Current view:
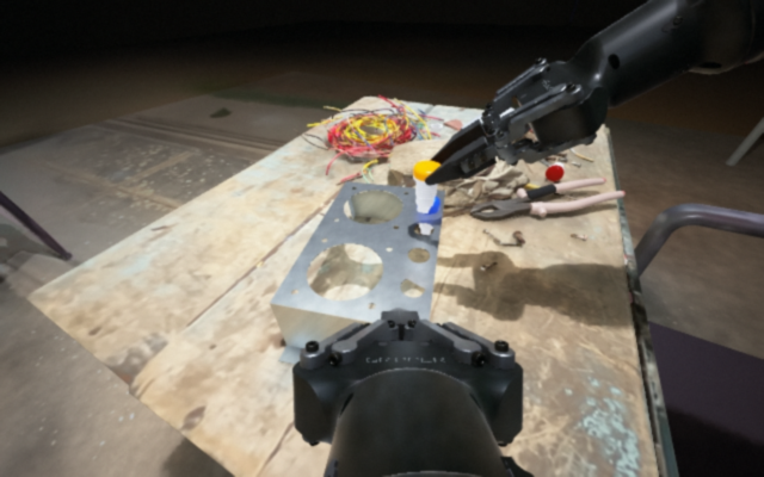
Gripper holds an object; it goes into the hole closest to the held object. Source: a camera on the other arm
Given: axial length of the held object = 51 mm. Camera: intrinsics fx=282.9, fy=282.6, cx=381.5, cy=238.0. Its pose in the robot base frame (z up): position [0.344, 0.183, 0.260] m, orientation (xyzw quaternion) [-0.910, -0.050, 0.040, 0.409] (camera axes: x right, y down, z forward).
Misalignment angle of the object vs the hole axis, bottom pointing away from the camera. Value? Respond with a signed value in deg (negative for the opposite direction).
0
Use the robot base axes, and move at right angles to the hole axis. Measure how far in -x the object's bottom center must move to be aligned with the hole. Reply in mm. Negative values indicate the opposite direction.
-1
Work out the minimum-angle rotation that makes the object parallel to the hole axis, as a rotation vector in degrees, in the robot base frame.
[0, -1, 0]
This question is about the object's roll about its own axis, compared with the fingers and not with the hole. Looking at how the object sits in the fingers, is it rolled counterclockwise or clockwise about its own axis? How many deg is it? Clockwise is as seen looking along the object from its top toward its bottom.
Unclear from this view: probably between 28 degrees clockwise and 6 degrees counterclockwise. I'd look again from closer, or from another side.
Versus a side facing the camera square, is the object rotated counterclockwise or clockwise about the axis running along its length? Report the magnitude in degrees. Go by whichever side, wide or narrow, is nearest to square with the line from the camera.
Can't tell exactly from this view: probably between 32 degrees clockwise and 1 degree counterclockwise. I'd look again from closer, or from another side.
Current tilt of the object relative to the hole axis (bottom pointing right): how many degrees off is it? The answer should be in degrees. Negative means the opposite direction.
-1
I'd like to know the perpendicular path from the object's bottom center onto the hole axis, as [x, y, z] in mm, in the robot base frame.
[1.4, -0.4, 0.0]
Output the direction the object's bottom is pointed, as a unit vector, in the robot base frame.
[-0.01, 0.01, -1.00]
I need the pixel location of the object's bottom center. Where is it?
[424, 209]
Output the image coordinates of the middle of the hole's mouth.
[423, 229]
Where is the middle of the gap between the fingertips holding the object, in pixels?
[425, 174]
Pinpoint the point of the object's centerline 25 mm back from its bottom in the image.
[426, 188]
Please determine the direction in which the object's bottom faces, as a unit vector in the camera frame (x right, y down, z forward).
[0.02, 0.74, 0.67]
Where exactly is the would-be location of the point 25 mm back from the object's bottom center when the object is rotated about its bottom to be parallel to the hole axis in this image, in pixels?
[425, 188]
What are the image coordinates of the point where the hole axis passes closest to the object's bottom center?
[425, 210]
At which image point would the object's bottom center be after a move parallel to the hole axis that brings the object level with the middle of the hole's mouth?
[422, 228]
